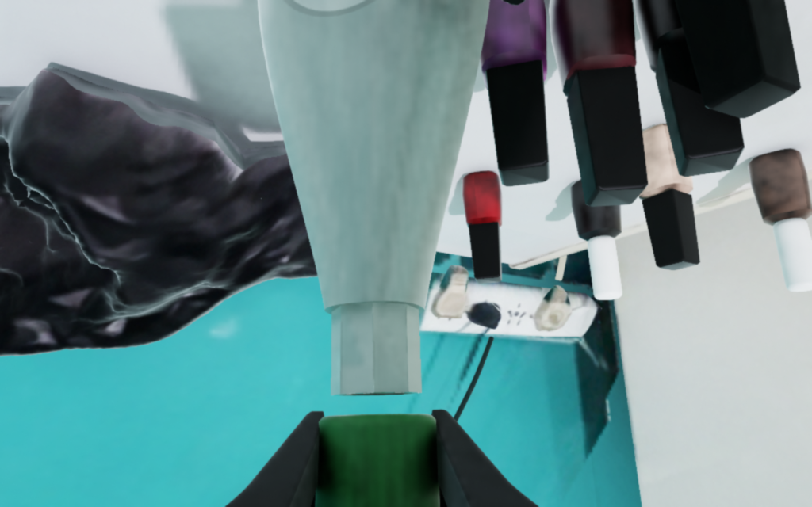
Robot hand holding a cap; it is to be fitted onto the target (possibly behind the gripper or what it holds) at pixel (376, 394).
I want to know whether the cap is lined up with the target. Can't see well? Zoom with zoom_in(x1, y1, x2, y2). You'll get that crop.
zoom_in(240, 307, 440, 507)
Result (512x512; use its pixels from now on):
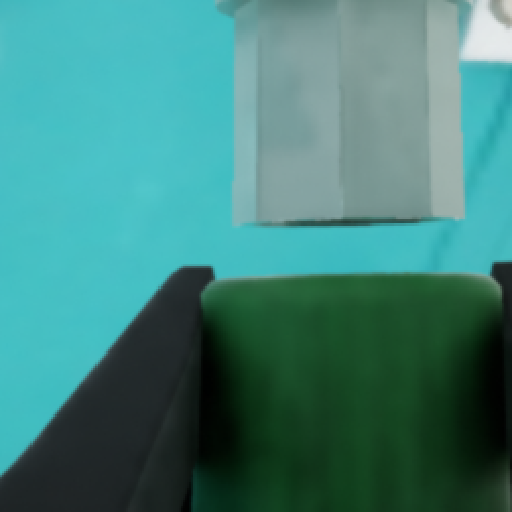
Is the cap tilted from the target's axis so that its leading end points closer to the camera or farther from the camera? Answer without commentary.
Farther
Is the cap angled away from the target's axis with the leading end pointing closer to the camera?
No
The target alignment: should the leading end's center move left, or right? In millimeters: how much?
0 mm
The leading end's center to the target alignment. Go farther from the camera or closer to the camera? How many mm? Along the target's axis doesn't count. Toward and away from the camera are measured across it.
Can't tell exactly from this view: probably between 15 mm closer and 5 mm farther. I'd look again from closer, or from another side.
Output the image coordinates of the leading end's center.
[351, 276]
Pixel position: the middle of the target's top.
[348, 222]
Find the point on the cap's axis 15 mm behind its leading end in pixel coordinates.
[352, 492]
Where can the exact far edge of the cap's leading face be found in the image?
[351, 280]
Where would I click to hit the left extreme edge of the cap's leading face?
[200, 279]
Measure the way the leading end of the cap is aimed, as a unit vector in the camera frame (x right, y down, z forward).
[-0.02, -0.95, 0.31]
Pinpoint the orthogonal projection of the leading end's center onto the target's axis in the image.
[349, 276]
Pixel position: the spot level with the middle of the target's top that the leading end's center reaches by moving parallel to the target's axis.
[350, 221]
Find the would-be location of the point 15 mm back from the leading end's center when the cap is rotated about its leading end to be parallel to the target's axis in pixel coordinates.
[354, 492]
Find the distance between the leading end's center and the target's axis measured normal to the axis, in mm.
2 mm
